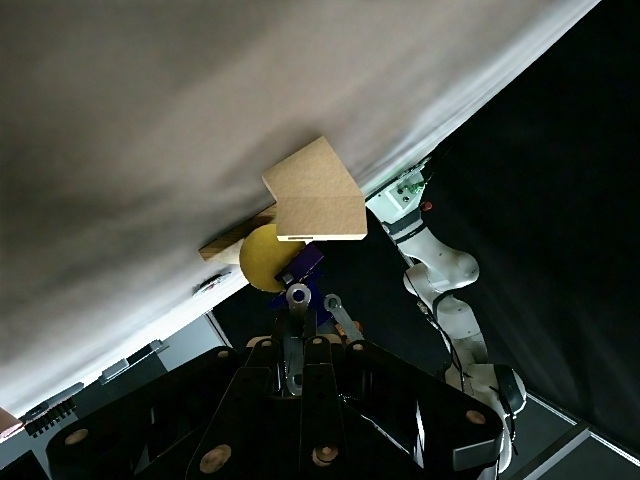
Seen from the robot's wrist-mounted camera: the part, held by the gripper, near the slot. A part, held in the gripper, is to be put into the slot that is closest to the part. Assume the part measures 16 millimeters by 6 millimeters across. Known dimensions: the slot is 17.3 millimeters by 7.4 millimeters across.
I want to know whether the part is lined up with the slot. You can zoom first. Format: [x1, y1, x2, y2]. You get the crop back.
[210, 200, 400, 390]
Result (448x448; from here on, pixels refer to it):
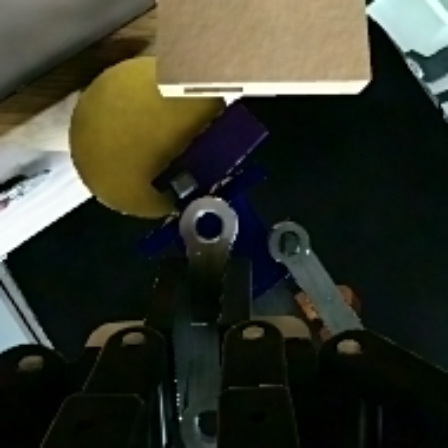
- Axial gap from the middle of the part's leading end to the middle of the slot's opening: 30 mm
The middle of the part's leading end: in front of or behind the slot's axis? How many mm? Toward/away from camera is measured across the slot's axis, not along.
Unclear from this view: probably between 5 mm in front and 8 mm behind. A closer look or another angle would help.
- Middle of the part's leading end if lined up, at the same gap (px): (214, 196)
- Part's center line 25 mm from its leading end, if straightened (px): (210, 289)
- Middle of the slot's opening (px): (213, 90)
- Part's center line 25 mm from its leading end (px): (210, 288)
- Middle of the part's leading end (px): (209, 196)
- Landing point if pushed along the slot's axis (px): (207, 93)
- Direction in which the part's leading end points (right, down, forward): [-0.03, -0.98, 0.20]
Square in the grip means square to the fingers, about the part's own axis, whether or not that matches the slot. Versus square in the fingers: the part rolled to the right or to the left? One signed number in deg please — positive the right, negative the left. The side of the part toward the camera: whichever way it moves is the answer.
-2
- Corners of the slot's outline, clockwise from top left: (182, 87), (243, 86), (242, 92), (183, 93)
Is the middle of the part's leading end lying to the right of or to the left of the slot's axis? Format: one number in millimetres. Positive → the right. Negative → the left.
-2
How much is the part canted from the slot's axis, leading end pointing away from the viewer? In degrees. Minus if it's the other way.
-2
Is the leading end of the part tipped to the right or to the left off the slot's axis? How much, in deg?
0 deg
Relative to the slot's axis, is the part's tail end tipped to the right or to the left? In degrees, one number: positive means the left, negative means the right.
0
